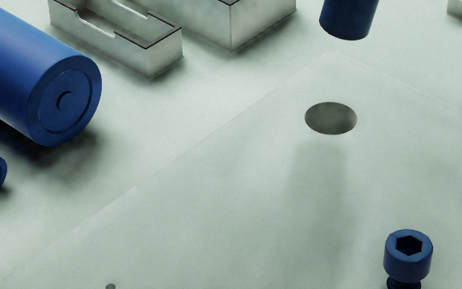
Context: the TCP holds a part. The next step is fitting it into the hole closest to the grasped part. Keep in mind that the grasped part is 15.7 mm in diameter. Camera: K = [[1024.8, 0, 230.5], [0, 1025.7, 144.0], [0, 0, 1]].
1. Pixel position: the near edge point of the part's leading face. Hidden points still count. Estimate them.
(342, 40)
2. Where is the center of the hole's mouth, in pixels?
(331, 117)
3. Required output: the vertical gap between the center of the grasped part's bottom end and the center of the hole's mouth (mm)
31.4 mm
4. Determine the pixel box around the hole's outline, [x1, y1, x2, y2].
[304, 102, 357, 134]
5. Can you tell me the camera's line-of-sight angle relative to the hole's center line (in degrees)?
52°
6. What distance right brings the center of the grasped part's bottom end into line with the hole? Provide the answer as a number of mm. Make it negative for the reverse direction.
-2.1
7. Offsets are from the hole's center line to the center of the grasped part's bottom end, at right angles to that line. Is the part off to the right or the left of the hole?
It's off to the right.
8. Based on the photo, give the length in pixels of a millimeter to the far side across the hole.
1.9
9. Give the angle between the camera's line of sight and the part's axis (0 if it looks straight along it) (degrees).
59°
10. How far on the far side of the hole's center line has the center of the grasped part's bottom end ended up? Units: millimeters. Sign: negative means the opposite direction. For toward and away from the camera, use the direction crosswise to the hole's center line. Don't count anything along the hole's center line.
5.4
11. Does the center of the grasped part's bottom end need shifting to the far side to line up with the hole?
no
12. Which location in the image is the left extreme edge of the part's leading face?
(318, 21)
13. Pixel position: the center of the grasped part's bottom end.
(343, 26)
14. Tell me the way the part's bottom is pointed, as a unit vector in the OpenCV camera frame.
[-0.18, 0.75, 0.63]
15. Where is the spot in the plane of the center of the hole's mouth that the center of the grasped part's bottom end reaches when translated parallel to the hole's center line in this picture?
(338, 107)
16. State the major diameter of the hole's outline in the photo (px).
53 px
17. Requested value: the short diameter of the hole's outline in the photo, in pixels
32 px
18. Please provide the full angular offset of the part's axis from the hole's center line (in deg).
11°
